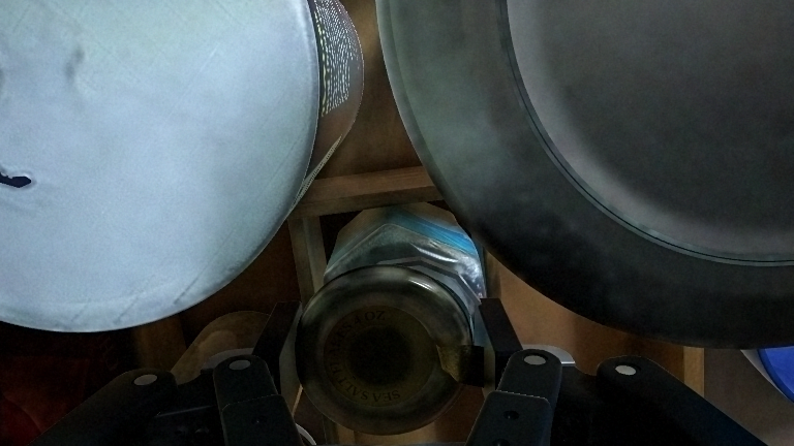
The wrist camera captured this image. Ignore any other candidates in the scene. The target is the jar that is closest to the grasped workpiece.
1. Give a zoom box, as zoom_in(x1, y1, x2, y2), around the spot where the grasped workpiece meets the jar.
zoom_in(230, 76, 600, 446)
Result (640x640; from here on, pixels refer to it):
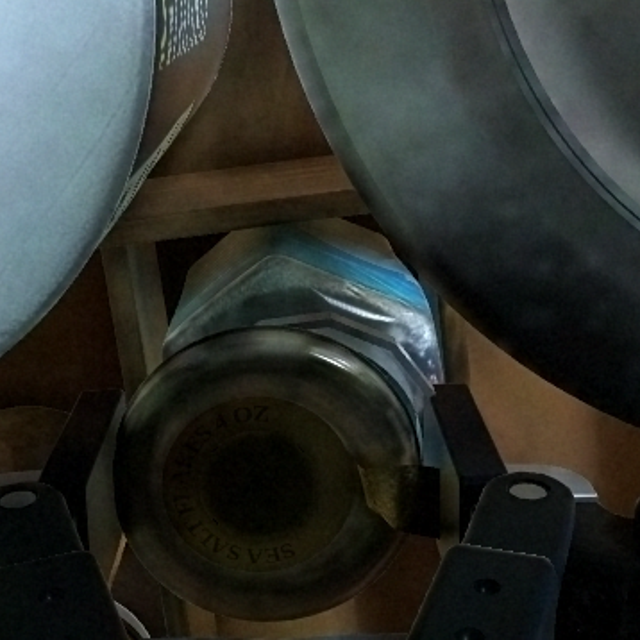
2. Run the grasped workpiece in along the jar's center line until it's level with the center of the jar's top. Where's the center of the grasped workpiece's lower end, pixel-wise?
(267, 461)
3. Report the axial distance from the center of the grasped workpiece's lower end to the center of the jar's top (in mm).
3.0
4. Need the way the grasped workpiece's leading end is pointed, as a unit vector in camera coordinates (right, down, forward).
[-0.01, -0.25, 0.97]
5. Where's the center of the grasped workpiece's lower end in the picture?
(267, 469)
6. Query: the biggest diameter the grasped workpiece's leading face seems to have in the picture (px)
307
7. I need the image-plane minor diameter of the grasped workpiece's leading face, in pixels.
280
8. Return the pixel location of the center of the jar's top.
(312, 445)
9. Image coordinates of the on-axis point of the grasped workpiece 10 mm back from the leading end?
(266, 498)
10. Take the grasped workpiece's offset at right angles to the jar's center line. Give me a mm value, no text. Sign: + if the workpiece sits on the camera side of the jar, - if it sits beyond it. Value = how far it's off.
-2.8
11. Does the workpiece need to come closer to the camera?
Yes.
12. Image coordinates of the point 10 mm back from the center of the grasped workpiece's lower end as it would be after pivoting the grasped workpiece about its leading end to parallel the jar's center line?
(265, 498)
